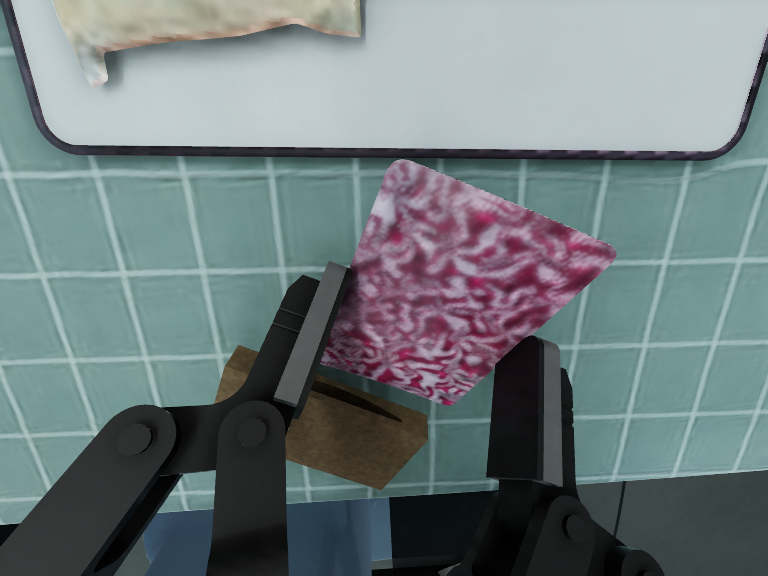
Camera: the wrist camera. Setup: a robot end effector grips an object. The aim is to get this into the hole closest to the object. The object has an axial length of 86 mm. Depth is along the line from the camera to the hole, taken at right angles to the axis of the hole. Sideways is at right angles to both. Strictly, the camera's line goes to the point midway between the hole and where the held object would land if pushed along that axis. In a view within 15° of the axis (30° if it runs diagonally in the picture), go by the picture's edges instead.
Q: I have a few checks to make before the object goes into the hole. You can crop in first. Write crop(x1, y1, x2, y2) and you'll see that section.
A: crop(160, 150, 550, 540)
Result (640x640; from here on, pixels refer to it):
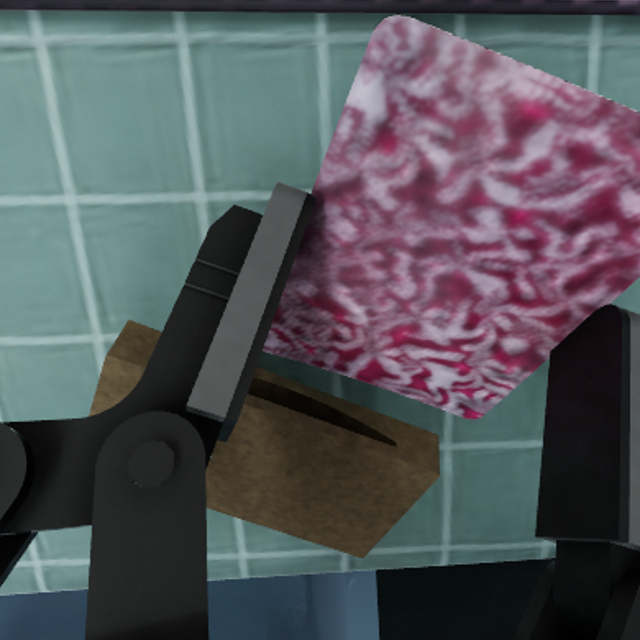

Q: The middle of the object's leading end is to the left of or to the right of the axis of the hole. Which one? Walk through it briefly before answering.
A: Leading end at (366, 384), hole at (285, 397)
Gap along the axis ≈ 14.9 mm
Pushed straight in, it lands at (342, 420)
Its miss has a component of 59.6 px to the right
Scale that way ≈ 4.07 px/mm
Offset = 59.6 / 4.07 = 14.6 mm
Answer: Right

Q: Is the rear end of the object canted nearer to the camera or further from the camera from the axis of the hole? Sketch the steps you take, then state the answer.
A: Leading end at (366, 384)
50 mm back along its center line: (461, 254)
If it were straight, that would be at (476, 225)
The difference has a component of 26.9 px nearer to the camera
At about 2.56 px/mm, that's 26.9 / 2.56 = 10.5 mm
Its rear end leans asin(10.5 / 50) = 12° that way, so its leading end points further from the camera
Answer: Nearer

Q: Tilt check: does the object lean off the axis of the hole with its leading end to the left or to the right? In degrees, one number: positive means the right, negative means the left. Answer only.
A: 0

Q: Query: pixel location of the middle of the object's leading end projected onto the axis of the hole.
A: (307, 359)
